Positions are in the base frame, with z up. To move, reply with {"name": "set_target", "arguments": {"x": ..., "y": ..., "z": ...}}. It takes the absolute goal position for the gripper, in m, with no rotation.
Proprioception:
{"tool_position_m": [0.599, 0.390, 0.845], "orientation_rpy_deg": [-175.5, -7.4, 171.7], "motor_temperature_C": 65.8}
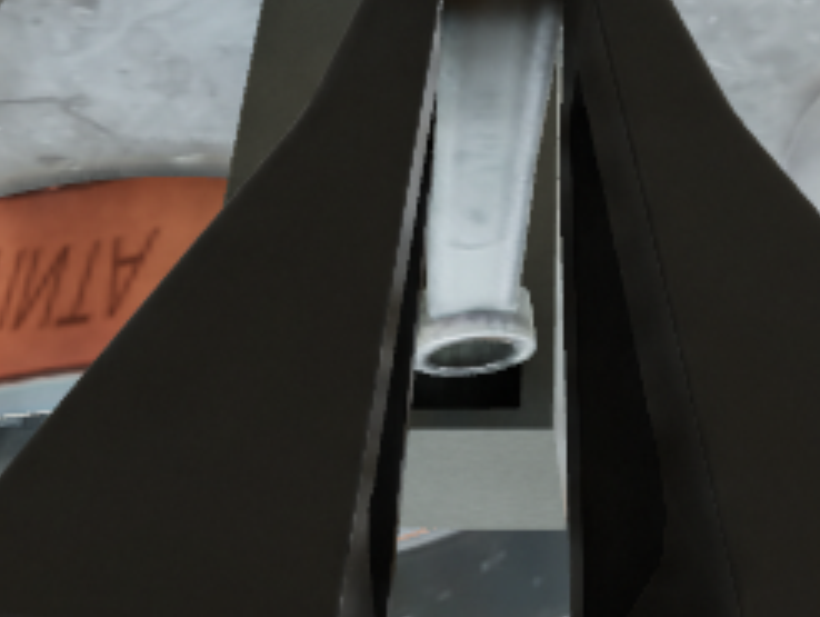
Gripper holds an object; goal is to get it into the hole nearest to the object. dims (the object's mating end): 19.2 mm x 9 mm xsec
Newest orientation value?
[-175.5, -7.4, 171.7]
